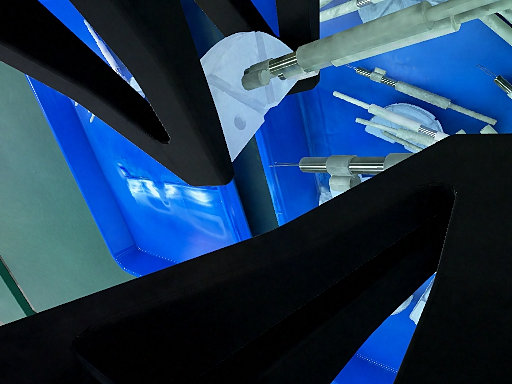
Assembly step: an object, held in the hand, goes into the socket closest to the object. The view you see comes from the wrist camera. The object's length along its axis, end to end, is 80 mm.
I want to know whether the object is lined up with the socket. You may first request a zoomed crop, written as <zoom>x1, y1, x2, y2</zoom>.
<zoom>200, 70, 380, 250</zoom>
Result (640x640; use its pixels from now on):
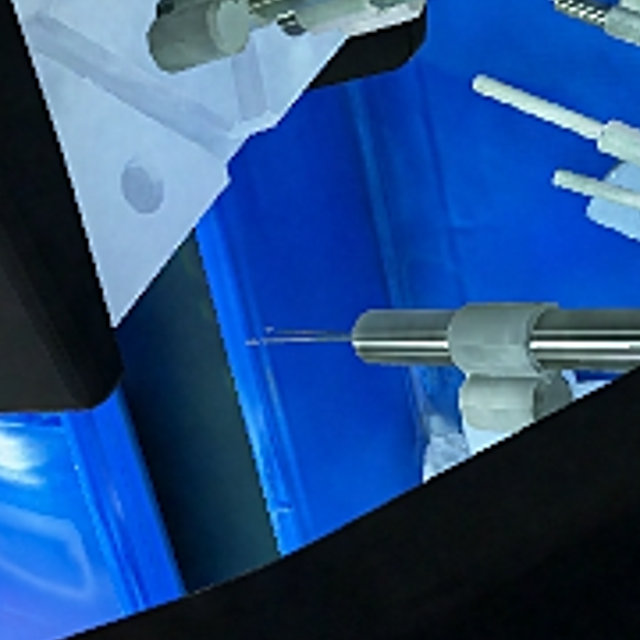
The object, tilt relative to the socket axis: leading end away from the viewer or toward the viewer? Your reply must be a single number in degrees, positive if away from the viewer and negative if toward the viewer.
7
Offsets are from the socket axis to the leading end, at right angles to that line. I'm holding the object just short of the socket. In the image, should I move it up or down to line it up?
up
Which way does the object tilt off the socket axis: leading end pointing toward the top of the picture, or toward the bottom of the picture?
Up
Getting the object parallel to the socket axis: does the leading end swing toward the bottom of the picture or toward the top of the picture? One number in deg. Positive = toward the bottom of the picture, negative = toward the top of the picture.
4
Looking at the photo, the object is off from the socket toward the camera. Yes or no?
No
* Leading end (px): (256, 336)
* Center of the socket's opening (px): (140, 185)
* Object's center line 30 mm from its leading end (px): (624, 341)
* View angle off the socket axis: 43°
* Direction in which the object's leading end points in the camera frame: [-0.61, -0.06, 0.79]
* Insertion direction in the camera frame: [-0.69, 0.03, 0.72]
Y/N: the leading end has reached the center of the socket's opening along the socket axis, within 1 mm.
Yes
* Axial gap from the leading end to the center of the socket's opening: 0 mm
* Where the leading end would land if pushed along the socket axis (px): (255, 336)
